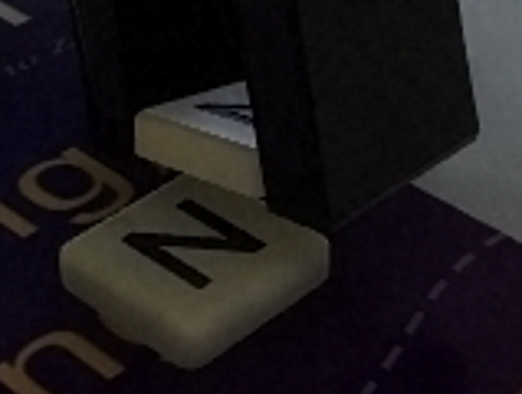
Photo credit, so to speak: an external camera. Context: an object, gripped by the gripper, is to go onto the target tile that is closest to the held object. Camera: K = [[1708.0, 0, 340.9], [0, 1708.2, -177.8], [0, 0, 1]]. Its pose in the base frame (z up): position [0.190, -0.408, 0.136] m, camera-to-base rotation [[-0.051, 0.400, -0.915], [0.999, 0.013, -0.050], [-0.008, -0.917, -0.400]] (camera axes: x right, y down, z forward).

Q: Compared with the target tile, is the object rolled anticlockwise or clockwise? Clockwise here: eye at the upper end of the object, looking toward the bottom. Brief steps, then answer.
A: Across its bottom, its midline runs from x=190, y=176 to x=338, y=127
Matched to the target tile, that would run from x=193, y=178 to x=334, y=126
So it's rolled about 3° clockwise
Answer: clockwise
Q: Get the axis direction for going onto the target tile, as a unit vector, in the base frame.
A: [0.00, 0.00, -1.00]
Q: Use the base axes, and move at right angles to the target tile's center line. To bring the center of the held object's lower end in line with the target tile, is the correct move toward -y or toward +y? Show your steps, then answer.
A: Move to the right ≈ -7.3 mm, along [-0.13, 0.99, 0.00]
Move further from the camera ≈ -6.4 mm, along [-0.99, -0.13, 0.00]
y: -7.3 × 0.99 + -6.4 × -0.13 = -6.4 mm
Answer: -y
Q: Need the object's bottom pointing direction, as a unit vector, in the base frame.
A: [0.27, 0.03, -0.96]
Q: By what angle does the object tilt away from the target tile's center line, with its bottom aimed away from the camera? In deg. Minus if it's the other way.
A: -15
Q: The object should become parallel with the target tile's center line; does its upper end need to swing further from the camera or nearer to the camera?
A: nearer
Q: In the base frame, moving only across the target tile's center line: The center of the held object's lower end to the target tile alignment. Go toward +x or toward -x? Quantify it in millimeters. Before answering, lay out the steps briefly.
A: Move to the right ≈ -7.3 mm, along [-0.13, 0.99, 0.00]
Move further from the camera ≈ -6.4 mm, along [-0.99, -0.13, 0.00]
x: -7.3 × -0.13 + -6.4 × -0.99 = 7.3 mm
Answer: 7.3 mm +x
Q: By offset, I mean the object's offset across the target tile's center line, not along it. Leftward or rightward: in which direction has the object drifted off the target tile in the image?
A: Rightward
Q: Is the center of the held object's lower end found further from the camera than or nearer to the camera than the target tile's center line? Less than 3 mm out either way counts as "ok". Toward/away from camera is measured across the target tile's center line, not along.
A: further
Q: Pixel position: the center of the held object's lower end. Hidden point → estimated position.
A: x=267, y=151
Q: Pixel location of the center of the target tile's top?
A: x=194, y=241
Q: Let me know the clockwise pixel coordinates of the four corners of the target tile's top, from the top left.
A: x=50, y=246, x=199, y=158, x=338, y=237, x=188, y=338
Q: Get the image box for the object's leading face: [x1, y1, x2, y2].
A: [128, 108, 406, 201]
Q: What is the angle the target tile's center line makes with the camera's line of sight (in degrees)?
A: 53
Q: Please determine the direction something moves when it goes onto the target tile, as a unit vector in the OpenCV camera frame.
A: [0.01, 0.92, 0.40]
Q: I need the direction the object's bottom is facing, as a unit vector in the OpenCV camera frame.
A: [0.03, 0.99, 0.14]
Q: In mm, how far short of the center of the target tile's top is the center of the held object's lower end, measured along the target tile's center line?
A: 5.4 mm
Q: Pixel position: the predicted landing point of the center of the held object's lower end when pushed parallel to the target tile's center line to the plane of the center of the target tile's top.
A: x=268, y=196
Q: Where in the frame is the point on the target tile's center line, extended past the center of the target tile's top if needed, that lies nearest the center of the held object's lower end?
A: x=192, y=194
